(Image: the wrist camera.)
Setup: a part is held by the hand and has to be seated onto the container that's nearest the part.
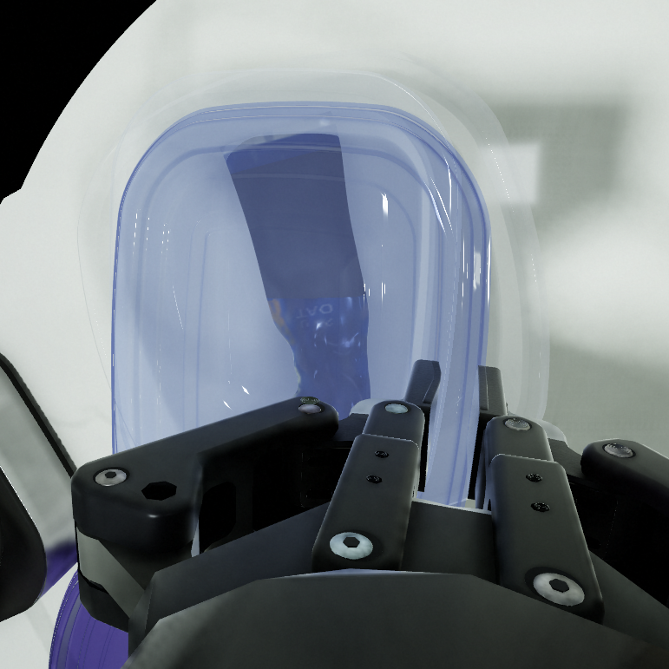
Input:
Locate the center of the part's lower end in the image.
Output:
(277, 374)

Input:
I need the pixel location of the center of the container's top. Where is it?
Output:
(265, 323)

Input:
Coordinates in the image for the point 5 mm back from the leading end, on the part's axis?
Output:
(272, 377)

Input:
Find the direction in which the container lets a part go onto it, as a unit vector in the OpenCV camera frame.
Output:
[0.29, -0.25, 0.92]

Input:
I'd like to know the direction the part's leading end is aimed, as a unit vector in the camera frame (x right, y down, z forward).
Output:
[0.34, -0.17, 0.92]

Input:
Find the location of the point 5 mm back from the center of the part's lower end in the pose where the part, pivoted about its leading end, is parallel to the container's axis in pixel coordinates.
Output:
(273, 379)

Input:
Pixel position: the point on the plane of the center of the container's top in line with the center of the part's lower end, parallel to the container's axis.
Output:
(285, 366)

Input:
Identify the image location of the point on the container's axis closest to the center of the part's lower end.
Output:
(256, 329)

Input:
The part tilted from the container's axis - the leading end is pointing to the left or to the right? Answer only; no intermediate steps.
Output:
Right

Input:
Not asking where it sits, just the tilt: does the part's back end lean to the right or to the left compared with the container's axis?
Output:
Left

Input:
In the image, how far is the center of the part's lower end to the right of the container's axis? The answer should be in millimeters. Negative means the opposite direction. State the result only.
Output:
7.0

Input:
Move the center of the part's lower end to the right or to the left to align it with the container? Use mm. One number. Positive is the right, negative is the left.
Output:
-7.0

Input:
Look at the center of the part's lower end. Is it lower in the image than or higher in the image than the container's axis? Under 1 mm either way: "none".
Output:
Lower

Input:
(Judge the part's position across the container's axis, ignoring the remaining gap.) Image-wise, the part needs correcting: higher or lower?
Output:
Higher

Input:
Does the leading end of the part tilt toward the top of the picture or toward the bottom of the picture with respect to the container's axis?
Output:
Down
